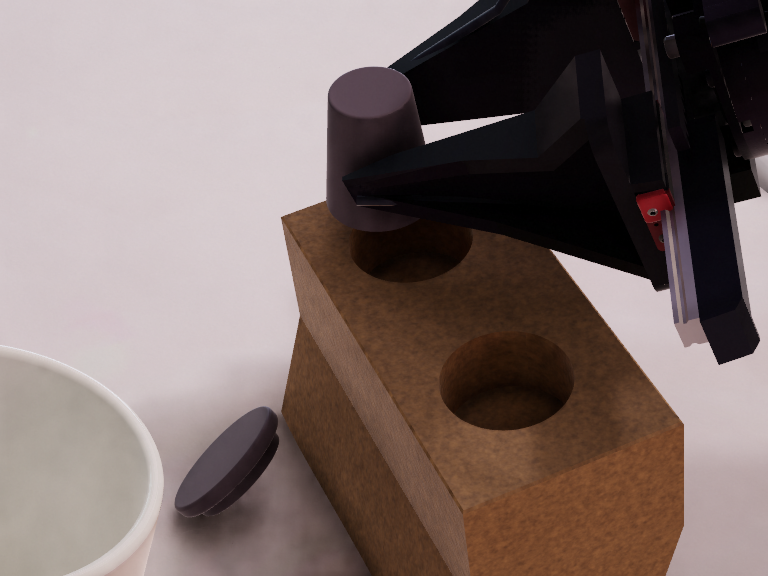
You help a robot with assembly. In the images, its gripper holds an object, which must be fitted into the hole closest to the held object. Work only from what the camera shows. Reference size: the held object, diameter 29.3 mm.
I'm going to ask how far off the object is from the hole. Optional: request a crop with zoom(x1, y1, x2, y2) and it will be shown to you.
zoom(240, 30, 560, 350)
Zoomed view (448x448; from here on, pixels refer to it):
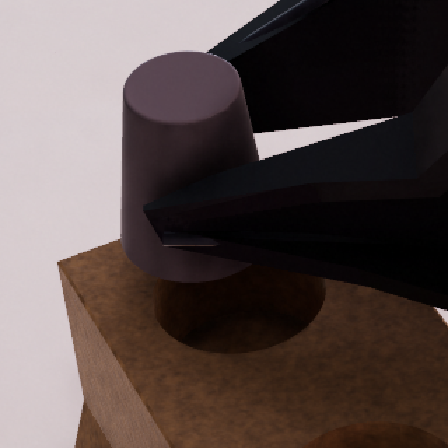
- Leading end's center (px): (197, 230)
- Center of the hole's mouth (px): (238, 292)
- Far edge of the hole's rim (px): (230, 235)
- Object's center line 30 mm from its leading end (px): (183, 106)
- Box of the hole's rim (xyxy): [152, 234, 325, 353]
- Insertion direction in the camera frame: [0.11, 0.72, 0.69]
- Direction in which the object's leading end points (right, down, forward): [0.08, 0.71, 0.69]
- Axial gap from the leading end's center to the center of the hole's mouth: 10.7 mm
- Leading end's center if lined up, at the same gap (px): (233, 250)
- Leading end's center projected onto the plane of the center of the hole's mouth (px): (203, 272)

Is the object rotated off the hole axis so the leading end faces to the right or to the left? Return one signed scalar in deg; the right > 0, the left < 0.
-1

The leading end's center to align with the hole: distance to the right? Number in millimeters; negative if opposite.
6.1

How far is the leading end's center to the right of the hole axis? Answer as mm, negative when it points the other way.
-6.1

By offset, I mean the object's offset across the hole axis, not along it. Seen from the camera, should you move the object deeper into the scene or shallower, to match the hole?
Shallower
